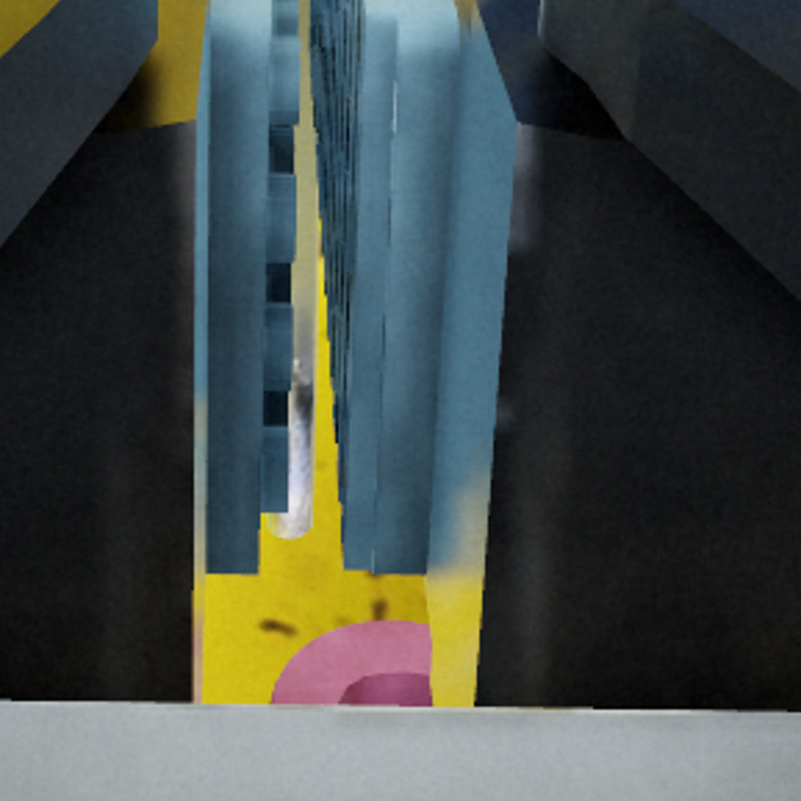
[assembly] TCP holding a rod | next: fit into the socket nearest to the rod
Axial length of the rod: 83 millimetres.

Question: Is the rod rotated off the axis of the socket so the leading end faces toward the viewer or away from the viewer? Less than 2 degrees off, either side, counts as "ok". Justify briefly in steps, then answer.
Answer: Leading end at (288,529)
30 mm back along its center line: (303,130)
If it were straight, that would be at (306,159)
The difference has a component of 35.2 px away from the viewer
At about 6.89 px/mm, that's 35.2 / 6.89 = 5.1 mm
Its tail end leans asin(5.1 / 30) = 10° that way, so its leading end points toward the viewer
So: toward

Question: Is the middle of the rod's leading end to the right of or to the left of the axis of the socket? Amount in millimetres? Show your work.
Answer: Leading end at (288,529), socket at (401,710)
Gap along the axis ≈ 12.6 mm
Pushed straight in, it lands at (281,663)
Its miss has a component of 122.5 px to the left
Scale that way ≈ 13.57 px/mm
Offset = 122.5 / 13.57 = 9.0 mm
So: 9.0 mm left

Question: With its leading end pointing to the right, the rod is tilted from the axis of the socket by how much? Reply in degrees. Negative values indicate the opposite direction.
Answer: 1

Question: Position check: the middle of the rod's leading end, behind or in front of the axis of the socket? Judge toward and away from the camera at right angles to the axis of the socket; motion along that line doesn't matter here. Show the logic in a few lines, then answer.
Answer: Leading end at (288,529), socket at (401,710)
Gap along the axis ≈ 12.6 mm
Pushed straight in, it lands at (281,663)
Its miss has a component of 36.4 px away from the viewer
Scale that way ≈ 9.88 px/mm
Offset = 36.4 / 9.88 = 3.7 mm
So: behind

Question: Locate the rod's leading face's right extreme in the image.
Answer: (311,530)

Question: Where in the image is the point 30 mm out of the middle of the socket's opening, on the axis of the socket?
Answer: (431,364)

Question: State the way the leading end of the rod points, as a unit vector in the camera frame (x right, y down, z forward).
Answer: [-0.03, 0.97, 0.26]
